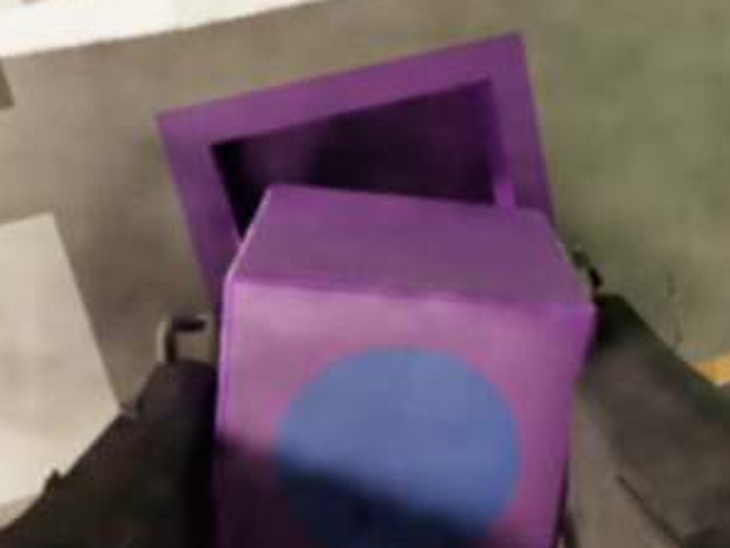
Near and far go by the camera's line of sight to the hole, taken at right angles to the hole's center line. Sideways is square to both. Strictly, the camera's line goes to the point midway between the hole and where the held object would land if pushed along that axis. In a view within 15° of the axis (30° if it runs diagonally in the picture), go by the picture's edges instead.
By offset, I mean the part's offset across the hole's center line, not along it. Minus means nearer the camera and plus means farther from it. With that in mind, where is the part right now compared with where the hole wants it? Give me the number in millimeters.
+3 mm

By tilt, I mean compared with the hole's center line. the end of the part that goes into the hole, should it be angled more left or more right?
left

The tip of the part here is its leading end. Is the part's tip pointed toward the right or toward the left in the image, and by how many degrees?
Toward the right, 9°

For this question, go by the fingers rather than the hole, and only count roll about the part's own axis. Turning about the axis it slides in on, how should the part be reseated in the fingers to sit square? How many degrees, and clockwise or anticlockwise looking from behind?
9 degrees anticlockwise

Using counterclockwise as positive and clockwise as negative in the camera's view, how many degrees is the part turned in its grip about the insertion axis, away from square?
-9°

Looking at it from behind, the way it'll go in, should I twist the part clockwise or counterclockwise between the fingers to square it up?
counterclockwise

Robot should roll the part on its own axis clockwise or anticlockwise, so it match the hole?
anticlockwise

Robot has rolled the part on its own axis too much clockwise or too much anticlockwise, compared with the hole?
clockwise

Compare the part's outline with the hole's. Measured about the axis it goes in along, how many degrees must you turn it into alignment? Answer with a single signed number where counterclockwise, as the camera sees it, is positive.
+17 degrees

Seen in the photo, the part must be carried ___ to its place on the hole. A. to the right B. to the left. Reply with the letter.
A
